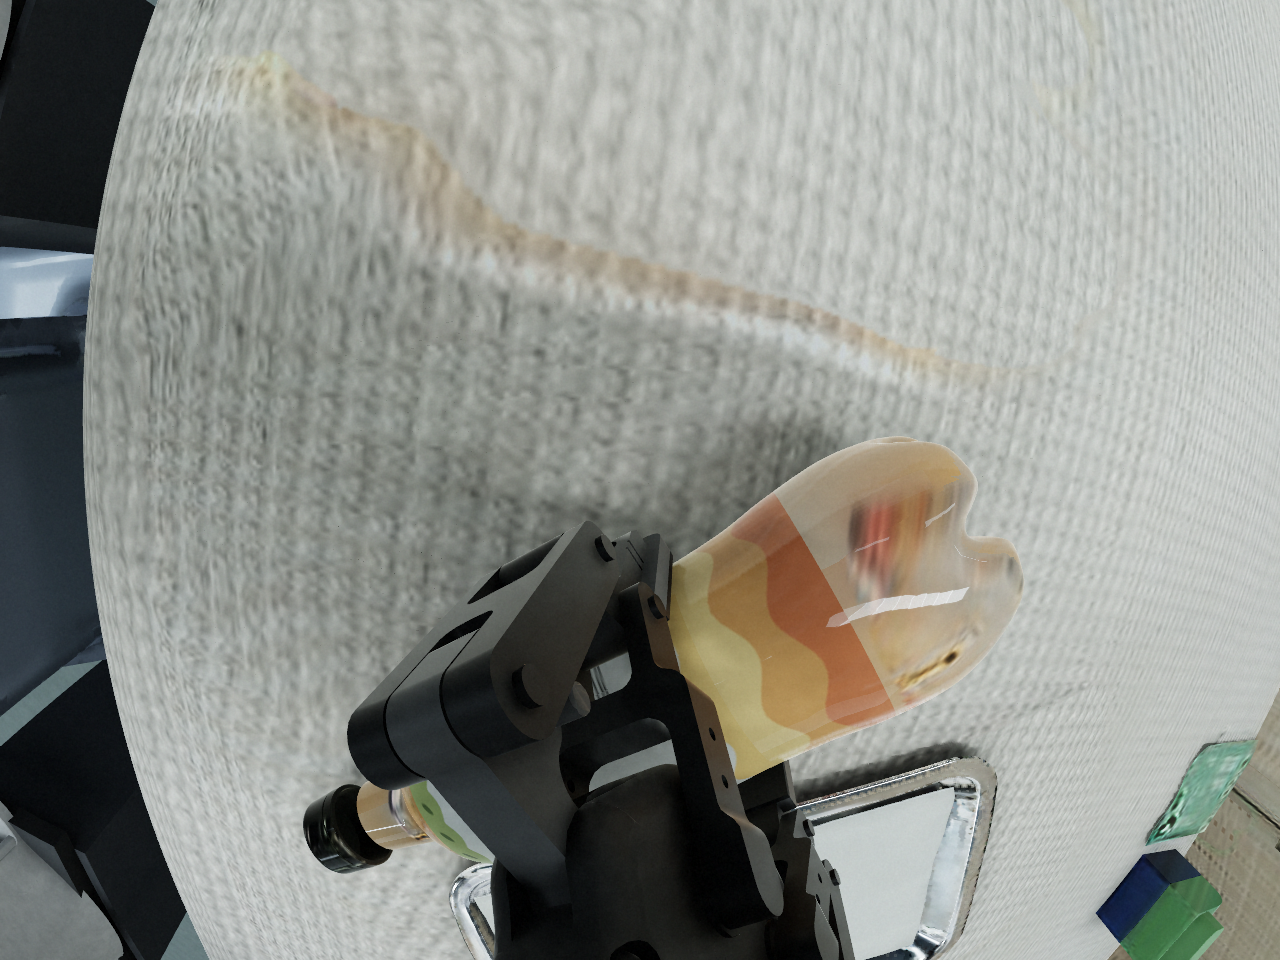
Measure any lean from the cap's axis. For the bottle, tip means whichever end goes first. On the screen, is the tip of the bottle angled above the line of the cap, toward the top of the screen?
Yes
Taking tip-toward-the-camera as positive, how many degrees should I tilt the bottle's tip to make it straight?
5.7 degrees
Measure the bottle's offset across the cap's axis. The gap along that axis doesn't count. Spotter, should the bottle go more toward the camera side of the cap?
No
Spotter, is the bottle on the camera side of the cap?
Yes
